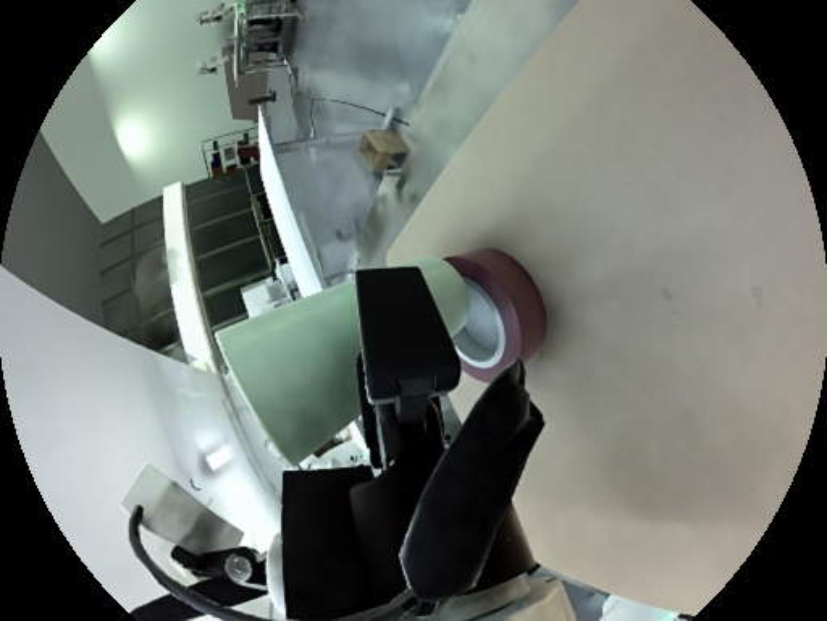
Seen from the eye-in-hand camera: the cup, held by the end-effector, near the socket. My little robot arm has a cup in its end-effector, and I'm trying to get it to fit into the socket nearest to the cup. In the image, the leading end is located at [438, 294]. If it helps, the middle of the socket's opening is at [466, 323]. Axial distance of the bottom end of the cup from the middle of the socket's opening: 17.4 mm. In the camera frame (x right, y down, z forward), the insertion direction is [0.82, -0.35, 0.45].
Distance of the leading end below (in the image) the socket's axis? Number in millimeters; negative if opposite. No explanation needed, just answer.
-31.9

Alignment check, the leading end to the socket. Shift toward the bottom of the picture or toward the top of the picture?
down

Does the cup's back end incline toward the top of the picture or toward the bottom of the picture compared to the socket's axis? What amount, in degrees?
down, 6°

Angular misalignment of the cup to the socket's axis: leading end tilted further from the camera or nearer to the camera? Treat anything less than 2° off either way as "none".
further

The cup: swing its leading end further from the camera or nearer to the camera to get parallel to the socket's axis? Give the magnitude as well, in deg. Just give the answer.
nearer, 8°
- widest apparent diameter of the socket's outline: 85 px
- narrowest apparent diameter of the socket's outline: 50 px
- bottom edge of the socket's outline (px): [484, 361]
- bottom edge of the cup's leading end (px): [458, 329]
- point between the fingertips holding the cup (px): [379, 315]
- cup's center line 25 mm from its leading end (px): [417, 306]
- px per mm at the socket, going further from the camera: 0.7
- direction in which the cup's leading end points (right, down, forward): [0.71, -0.41, 0.58]
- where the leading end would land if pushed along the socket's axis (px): [454, 287]
